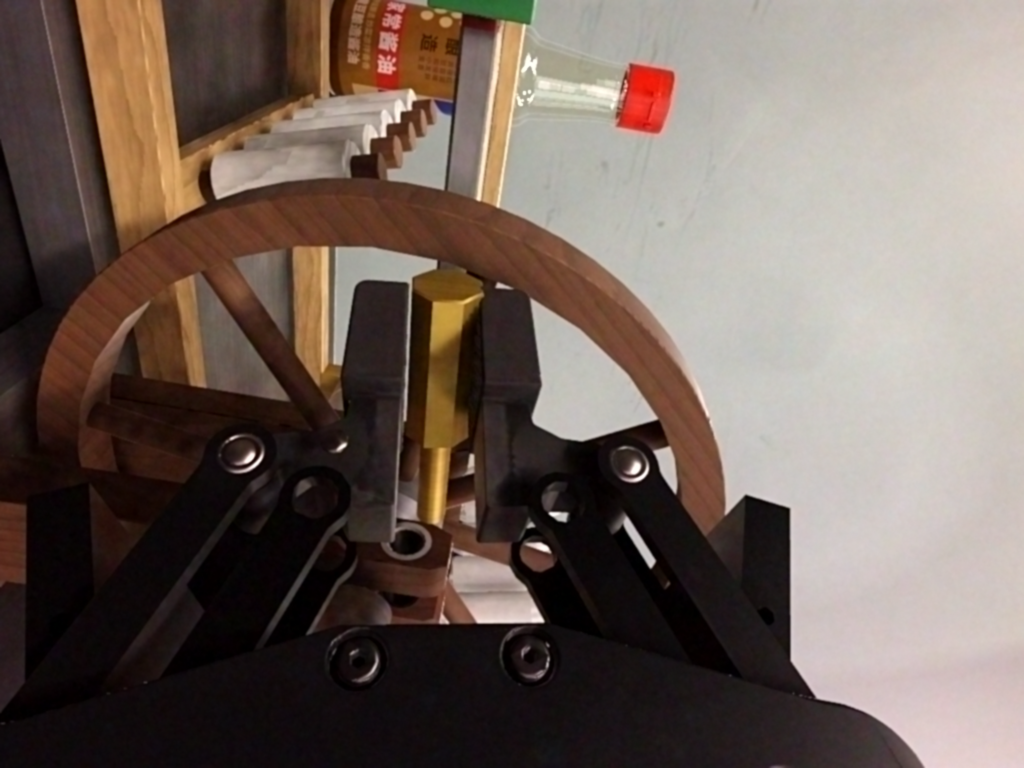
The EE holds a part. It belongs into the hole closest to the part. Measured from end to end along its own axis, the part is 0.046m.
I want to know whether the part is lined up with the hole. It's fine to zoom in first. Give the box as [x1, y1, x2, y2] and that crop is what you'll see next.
[300, 400, 530, 630]
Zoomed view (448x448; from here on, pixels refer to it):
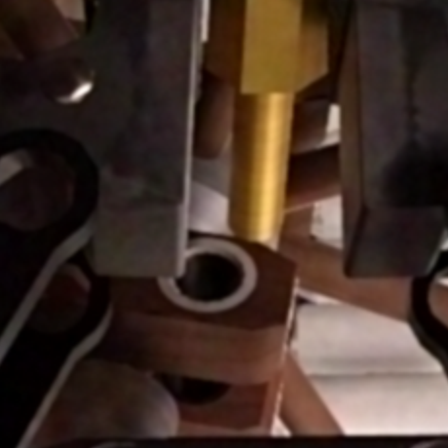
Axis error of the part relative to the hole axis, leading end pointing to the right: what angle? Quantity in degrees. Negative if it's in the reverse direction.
0.2
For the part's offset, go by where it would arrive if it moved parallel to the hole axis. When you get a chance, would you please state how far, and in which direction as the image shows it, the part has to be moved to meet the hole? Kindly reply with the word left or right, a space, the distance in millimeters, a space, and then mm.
left 4 mm
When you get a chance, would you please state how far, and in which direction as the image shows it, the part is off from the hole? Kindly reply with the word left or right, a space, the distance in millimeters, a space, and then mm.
right 4 mm
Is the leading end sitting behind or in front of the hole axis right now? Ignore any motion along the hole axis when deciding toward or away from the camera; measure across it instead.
Behind
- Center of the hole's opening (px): [207, 274]
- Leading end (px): [253, 227]
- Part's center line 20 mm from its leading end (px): [266, 57]
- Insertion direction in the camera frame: [-0.12, 0.83, 0.54]
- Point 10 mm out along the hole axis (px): [211, 194]
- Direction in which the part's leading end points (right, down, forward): [-0.12, 0.82, 0.56]
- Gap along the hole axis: 4 mm
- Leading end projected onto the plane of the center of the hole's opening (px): [250, 262]
